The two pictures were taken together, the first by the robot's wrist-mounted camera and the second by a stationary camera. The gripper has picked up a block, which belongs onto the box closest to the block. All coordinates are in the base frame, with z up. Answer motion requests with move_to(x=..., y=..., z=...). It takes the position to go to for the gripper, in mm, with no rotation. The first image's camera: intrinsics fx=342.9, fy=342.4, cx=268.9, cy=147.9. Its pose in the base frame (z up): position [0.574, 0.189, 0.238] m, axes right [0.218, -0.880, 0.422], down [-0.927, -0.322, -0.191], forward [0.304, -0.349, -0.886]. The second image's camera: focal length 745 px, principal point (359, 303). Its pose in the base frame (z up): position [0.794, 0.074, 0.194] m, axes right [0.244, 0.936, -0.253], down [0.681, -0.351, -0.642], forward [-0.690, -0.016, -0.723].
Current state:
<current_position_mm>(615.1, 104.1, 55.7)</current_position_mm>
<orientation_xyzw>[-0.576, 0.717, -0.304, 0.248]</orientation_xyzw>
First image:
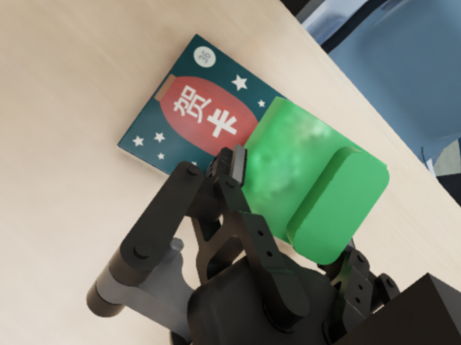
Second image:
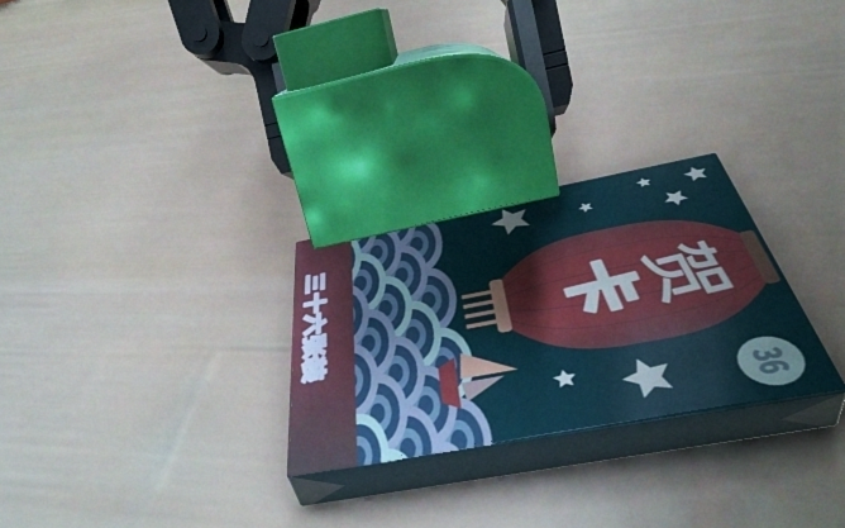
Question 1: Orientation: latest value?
[-0.576, 0.717, -0.304, 0.248]
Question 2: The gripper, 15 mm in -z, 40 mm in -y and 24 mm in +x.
move_to(x=639.1, y=64.1, z=40.7)
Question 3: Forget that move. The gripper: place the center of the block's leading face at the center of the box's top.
move_to(x=633.1, y=119.4, z=19.5)
